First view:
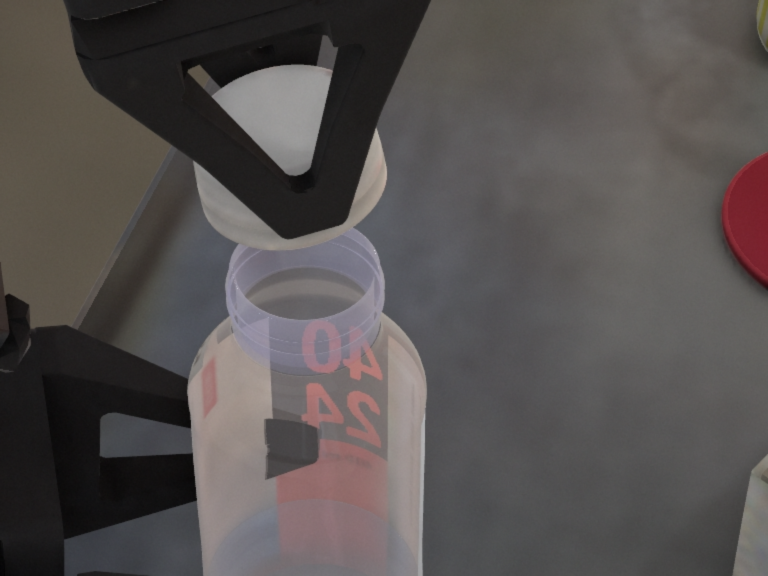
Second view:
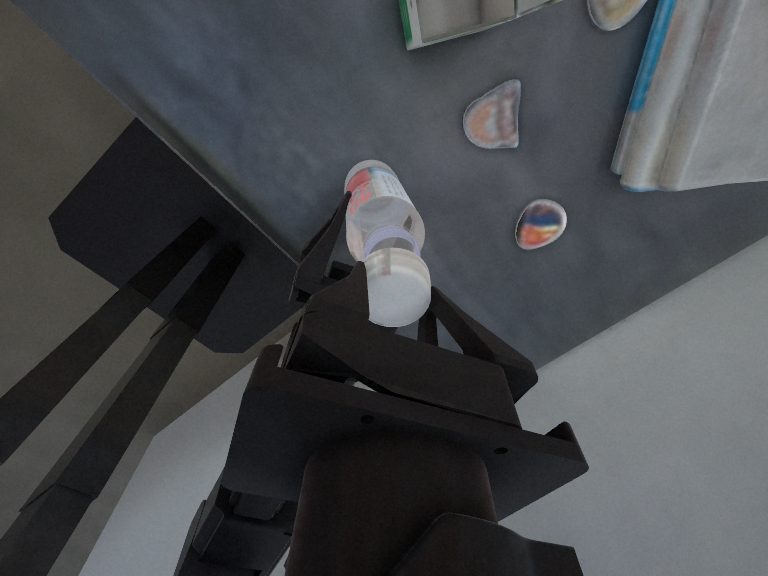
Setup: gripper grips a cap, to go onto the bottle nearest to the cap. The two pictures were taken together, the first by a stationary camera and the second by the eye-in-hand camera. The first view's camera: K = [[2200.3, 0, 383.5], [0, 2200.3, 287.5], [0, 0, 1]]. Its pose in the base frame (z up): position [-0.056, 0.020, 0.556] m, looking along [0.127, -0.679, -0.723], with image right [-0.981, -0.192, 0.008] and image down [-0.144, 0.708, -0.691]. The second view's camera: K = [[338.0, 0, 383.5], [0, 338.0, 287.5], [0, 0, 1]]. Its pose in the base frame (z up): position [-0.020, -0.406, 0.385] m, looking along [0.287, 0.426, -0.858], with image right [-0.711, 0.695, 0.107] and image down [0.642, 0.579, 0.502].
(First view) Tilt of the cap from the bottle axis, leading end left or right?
Right

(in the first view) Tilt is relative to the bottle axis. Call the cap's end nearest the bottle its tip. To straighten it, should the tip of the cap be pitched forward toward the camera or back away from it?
The tip should be pitched back away from the camera.

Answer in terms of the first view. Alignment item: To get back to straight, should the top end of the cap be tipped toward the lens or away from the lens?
The top end should be tipped 2° toward the lens.

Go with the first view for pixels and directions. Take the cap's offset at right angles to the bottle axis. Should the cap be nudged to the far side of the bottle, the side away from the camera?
No
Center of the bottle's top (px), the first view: [304, 267]
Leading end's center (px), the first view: [294, 188]
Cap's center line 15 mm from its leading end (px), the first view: [282, 137]
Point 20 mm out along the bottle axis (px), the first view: [303, 204]
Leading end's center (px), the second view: [392, 278]
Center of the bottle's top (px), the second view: [393, 261]
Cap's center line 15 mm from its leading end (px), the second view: [393, 294]
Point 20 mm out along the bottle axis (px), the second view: [397, 276]
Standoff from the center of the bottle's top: 22 mm
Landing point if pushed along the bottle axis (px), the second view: [388, 261]
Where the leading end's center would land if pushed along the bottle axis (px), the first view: [297, 258]
